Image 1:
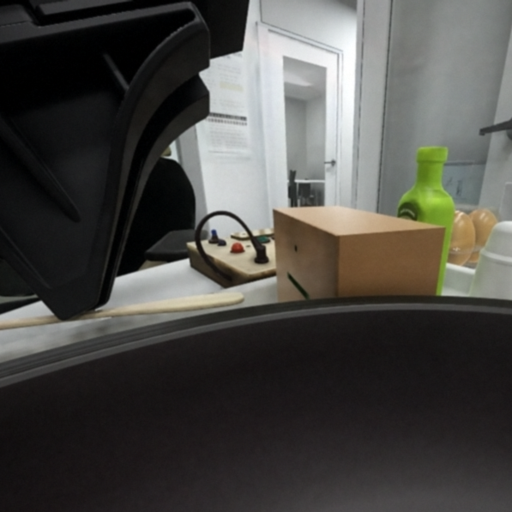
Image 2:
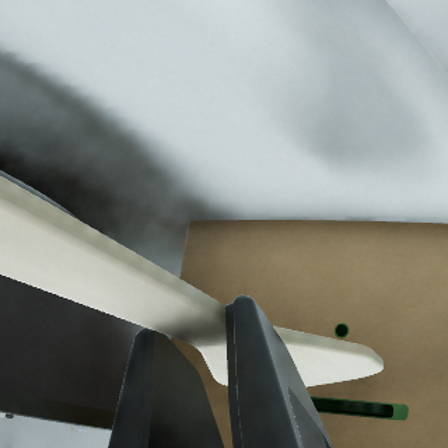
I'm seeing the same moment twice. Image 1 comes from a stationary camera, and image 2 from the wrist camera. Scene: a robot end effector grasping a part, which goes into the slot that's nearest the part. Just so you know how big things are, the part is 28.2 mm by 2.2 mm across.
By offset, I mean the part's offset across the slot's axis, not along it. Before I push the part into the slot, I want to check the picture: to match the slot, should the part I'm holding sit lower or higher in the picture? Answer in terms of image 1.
higher
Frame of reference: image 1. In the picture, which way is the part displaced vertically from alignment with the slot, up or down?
Down
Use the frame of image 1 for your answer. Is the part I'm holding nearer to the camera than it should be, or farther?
It's farther than it should be.
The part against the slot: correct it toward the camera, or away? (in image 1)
toward the camera
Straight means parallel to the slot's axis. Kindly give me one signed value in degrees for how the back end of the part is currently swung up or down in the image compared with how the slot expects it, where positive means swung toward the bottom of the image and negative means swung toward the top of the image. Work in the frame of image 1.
-1.6°
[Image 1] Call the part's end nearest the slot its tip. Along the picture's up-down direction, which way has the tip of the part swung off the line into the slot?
Downward
